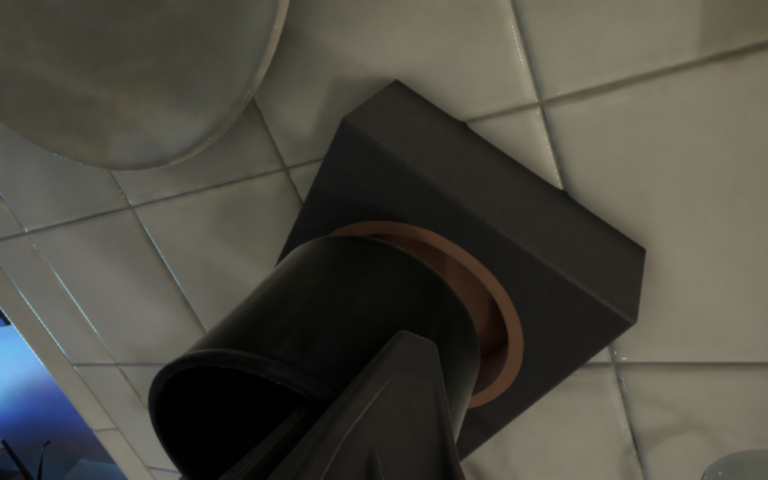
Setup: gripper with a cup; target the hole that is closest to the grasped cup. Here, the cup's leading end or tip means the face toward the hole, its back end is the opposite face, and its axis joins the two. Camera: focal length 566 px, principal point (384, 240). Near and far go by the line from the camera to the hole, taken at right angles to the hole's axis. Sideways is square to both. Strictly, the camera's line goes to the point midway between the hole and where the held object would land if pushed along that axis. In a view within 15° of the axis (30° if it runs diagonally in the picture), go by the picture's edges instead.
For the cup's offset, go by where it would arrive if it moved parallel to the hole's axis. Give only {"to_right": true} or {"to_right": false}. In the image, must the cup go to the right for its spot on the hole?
{"to_right": true}
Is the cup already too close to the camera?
Yes
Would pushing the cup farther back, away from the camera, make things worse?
No
